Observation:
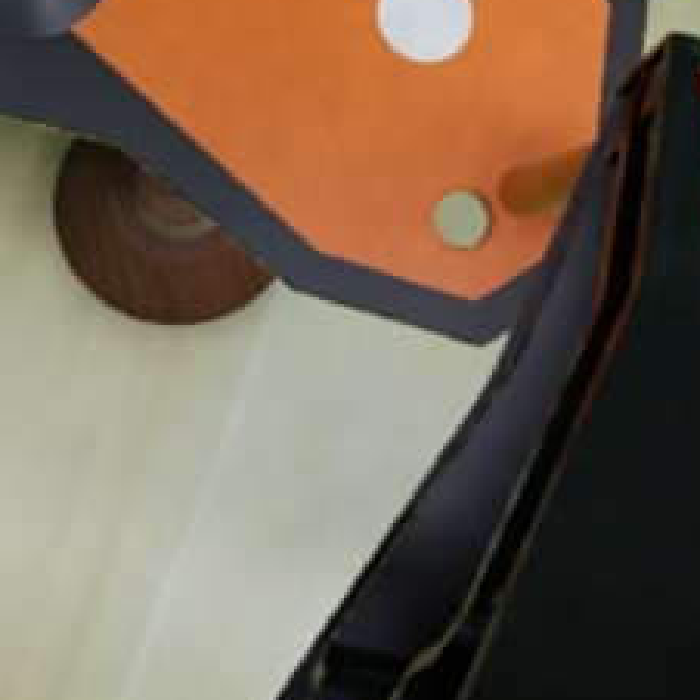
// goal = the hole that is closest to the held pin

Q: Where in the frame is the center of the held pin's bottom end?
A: x=519, y=192
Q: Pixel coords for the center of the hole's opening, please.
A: x=463, y=218
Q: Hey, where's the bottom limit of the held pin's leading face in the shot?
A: x=519, y=218
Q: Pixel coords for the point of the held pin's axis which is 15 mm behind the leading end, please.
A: x=550, y=184
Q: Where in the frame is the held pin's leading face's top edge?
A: x=520, y=166
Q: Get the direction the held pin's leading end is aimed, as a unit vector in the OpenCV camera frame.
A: [-0.30, 0.06, 0.95]
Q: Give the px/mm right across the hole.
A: 5.9
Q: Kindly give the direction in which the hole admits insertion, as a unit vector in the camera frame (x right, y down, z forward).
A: [-0.26, 0.13, 0.96]
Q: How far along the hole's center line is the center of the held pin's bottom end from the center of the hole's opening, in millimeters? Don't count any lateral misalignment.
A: Unclear from nearly end-on: roughly 2 to 26 mm. A look from the side would settle it.
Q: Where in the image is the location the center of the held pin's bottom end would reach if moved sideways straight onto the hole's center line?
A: x=491, y=201
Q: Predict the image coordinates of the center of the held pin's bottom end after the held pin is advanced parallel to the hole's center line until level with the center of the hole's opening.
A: x=488, y=209
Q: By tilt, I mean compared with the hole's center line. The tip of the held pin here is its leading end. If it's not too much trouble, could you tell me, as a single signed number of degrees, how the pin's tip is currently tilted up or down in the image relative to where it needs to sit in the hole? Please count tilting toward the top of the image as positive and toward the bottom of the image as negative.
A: +3.9°
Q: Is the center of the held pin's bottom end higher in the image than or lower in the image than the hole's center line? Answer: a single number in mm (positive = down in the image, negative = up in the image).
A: -1.6
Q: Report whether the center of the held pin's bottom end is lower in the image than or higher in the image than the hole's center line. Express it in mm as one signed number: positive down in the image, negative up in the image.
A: -1.6
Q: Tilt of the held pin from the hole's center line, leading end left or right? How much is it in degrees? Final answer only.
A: 2.6° left
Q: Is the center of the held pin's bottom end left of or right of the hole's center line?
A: right
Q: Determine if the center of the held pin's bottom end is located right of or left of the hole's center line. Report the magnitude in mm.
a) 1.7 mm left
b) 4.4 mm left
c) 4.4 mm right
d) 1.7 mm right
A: c
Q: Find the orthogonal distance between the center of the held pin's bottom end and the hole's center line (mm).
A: 4.7
